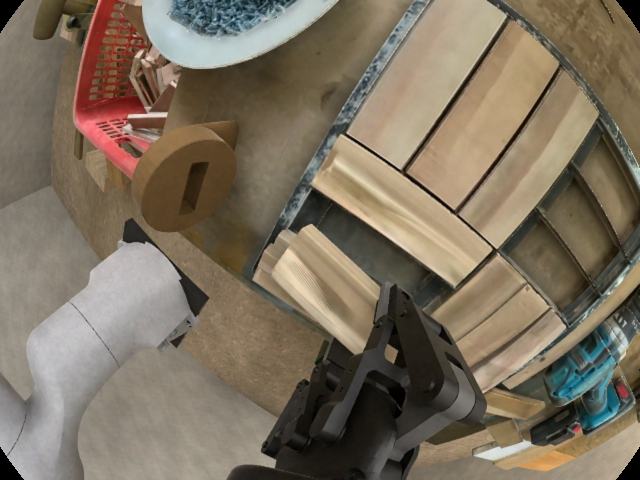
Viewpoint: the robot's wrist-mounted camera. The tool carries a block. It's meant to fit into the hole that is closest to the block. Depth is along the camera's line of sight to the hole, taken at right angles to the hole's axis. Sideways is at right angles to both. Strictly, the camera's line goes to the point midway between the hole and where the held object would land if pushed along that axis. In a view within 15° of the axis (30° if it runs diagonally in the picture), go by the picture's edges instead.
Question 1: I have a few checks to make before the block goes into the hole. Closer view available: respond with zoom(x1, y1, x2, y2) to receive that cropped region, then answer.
zoom(120, 120, 450, 450)
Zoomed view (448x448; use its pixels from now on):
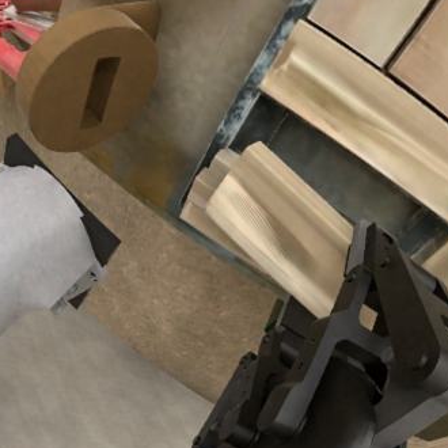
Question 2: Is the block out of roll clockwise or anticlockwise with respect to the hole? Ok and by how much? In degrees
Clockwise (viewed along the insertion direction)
clockwise, 3.7 degrees
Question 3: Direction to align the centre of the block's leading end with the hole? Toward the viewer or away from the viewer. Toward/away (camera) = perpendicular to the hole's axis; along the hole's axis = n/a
toward
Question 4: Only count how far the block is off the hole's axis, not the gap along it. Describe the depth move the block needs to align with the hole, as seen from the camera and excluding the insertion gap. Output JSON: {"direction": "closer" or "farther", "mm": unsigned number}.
{"direction": "closer", "mm": 13.2}
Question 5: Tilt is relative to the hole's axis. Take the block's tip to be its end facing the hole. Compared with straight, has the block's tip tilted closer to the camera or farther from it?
Closer to the camera.
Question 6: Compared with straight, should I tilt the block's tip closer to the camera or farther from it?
Farther from the camera.
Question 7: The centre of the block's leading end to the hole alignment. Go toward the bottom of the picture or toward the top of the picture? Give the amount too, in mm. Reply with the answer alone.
down, 20.6 mm
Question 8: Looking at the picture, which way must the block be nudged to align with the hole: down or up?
Down
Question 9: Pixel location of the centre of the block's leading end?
(229, 176)
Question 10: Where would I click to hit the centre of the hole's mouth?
(98, 94)
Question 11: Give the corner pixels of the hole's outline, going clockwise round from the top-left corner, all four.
(97, 58), (121, 56), (100, 125), (79, 130)
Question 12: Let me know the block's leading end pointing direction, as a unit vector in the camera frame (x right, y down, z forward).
[-0.72, -0.67, 0.15]
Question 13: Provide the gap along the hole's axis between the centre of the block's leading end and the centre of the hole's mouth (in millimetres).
84.4 mm
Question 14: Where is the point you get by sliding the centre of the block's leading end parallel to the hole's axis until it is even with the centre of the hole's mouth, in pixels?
(134, 80)
